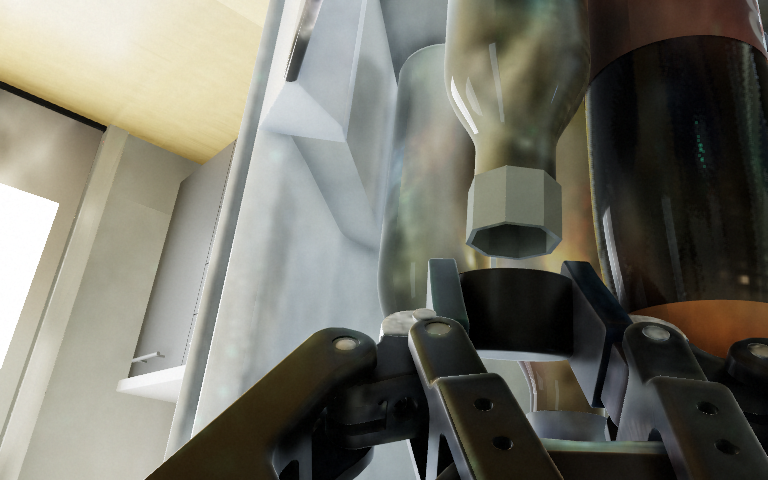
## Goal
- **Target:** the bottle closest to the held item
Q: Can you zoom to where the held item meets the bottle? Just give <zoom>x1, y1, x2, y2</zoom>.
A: <zoom>410, 180, 640, 410</zoom>
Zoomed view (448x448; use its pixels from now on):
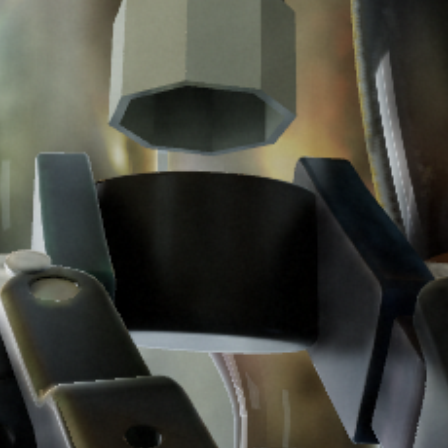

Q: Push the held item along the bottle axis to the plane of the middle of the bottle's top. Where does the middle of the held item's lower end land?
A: (200, 122)

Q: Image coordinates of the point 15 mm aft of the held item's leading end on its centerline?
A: (197, 305)

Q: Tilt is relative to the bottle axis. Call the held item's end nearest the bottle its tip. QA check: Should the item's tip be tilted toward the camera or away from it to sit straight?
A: The tip should be tilted 9.1° away from the camera.

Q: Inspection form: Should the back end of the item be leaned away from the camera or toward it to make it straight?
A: The back end should be leaned 9.1° toward the camera.

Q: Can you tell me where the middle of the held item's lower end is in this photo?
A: (199, 193)

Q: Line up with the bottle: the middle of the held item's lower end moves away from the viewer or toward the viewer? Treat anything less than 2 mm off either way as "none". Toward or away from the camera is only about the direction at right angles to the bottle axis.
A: none

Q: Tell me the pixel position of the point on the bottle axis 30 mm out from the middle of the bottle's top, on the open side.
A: (196, 335)

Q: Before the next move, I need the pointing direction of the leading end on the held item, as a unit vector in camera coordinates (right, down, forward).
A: [0.07, -0.97, 0.24]

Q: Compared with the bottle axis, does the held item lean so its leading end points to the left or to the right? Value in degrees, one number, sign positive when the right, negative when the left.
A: 0.4

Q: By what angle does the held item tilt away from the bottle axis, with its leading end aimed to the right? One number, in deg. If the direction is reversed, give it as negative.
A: 0.4

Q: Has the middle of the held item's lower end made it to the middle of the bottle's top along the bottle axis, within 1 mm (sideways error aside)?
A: No

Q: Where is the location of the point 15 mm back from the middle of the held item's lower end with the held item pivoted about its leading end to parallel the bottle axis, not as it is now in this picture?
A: (198, 302)

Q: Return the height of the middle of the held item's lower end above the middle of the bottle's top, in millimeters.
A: 10

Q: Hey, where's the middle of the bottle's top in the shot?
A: (199, 121)
